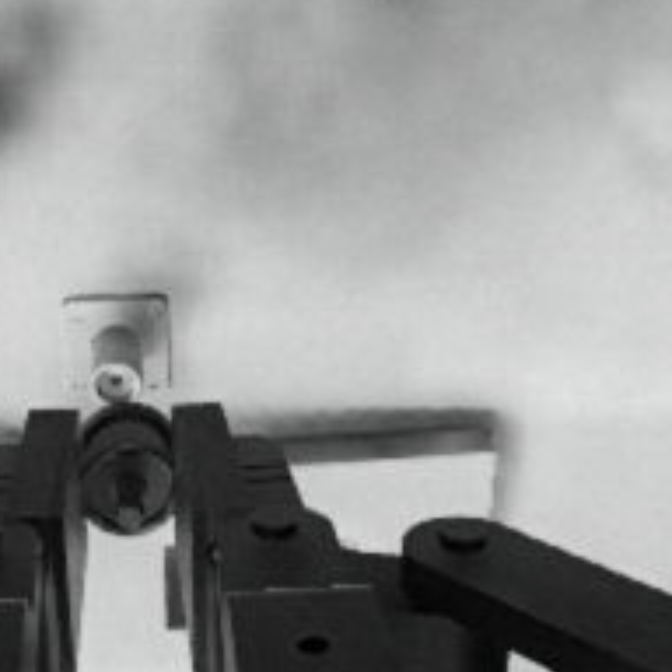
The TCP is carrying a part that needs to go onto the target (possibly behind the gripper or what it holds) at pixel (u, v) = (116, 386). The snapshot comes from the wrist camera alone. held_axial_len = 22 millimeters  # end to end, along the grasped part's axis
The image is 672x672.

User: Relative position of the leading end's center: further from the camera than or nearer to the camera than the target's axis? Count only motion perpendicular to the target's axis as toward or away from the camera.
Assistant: Further
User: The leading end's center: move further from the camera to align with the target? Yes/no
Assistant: No
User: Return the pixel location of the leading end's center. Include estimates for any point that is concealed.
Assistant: (127, 447)
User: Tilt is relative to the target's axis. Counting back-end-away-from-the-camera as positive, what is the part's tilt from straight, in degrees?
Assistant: -4 degrees
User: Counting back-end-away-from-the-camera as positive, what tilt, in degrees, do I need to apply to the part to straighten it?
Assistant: 4 degrees
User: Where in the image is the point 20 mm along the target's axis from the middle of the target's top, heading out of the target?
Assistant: (116, 446)
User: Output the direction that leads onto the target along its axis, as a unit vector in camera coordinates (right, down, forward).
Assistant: [-0.02, -0.30, 0.96]
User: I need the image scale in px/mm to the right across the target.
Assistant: 6.4
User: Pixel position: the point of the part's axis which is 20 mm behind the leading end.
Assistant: (129, 510)
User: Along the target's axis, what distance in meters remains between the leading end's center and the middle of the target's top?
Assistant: 0.017 m
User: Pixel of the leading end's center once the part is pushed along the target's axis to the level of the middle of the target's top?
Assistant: (126, 396)
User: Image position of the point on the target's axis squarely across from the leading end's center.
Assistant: (116, 436)
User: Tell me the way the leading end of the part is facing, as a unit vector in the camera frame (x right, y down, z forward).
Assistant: [-0.02, -0.22, 0.97]
